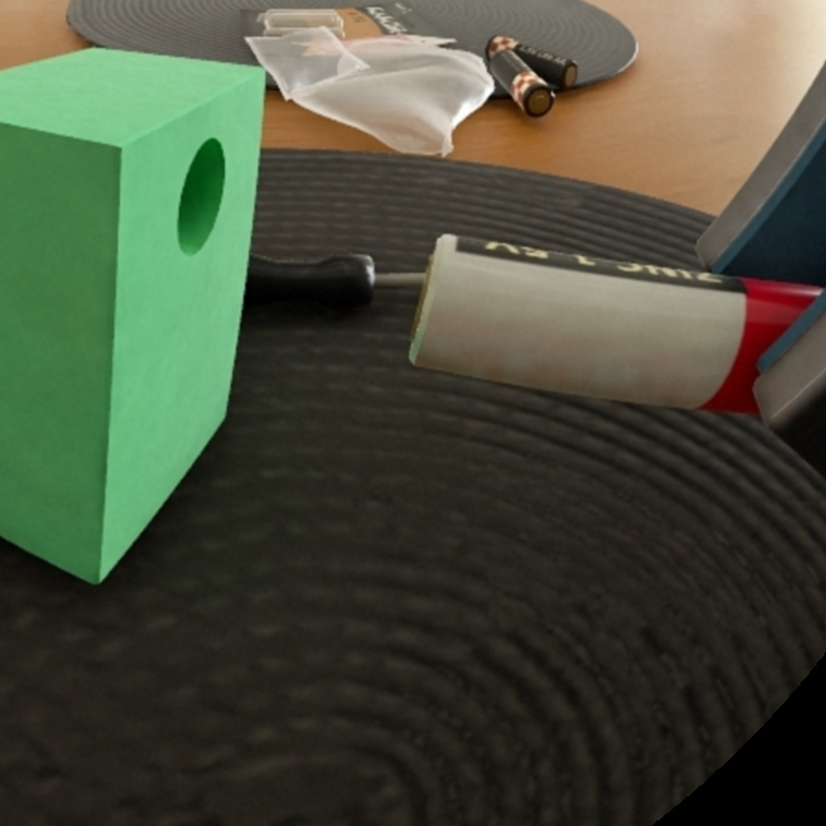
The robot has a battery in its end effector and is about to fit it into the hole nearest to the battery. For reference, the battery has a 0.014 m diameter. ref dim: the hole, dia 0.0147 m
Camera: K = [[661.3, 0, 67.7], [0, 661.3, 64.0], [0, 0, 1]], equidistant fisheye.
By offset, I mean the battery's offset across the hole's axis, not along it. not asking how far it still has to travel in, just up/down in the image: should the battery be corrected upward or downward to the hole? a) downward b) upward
b

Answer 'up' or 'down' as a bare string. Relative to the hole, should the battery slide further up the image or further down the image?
up

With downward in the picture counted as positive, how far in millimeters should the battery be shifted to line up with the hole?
-6.2 mm

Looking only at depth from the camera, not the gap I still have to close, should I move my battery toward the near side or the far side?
Toward the far side.
